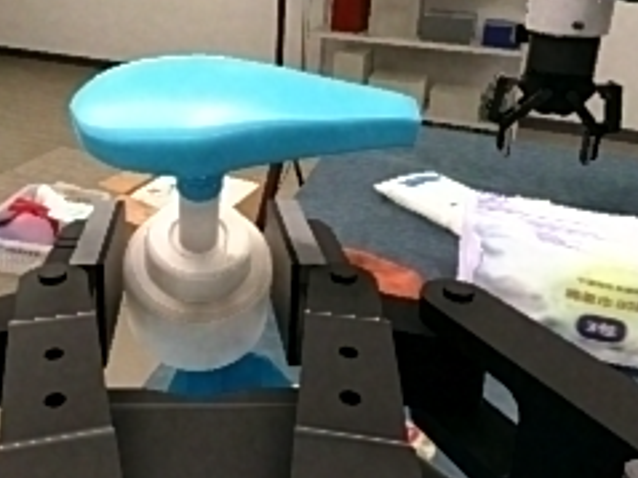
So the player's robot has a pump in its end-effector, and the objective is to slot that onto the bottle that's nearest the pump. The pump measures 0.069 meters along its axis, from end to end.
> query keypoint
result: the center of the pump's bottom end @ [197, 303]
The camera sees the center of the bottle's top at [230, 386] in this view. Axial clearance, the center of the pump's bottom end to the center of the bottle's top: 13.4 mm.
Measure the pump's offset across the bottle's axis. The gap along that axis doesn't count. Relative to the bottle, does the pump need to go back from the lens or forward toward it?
Forward toward the lens, 13.3 mm.
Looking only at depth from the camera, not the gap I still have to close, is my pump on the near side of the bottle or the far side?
It's on the far side.
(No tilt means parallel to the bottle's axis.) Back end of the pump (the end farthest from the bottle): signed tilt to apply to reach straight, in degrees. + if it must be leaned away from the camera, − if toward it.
24.0°
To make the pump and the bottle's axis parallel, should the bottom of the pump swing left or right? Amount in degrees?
0.3° right
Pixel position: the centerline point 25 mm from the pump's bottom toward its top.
[198, 240]
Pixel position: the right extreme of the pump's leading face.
[267, 307]
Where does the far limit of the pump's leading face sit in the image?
[201, 246]
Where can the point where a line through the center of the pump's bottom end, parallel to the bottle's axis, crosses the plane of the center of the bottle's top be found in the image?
[195, 348]
